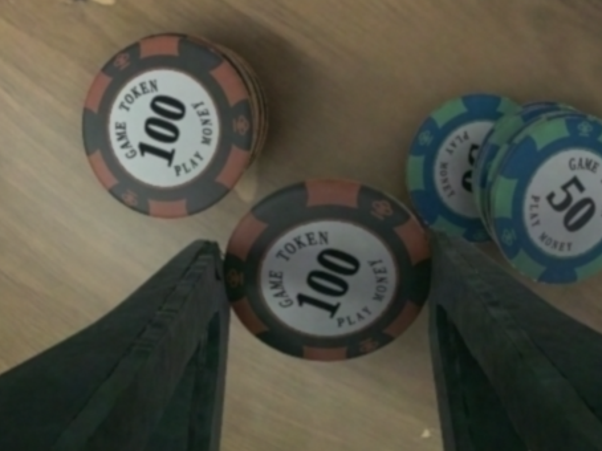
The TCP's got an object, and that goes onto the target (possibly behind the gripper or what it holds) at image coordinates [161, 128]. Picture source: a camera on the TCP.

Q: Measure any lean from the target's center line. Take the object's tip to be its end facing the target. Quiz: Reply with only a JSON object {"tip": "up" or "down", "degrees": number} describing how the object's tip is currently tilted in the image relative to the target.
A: {"tip": "up", "degrees": 10}
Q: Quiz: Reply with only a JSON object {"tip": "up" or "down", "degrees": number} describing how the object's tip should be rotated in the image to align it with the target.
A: {"tip": "down", "degrees": 10}
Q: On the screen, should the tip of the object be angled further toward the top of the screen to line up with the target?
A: No
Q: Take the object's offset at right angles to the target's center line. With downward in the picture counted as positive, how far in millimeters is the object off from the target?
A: +27.0 mm
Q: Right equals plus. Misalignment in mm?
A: 35.4 mm
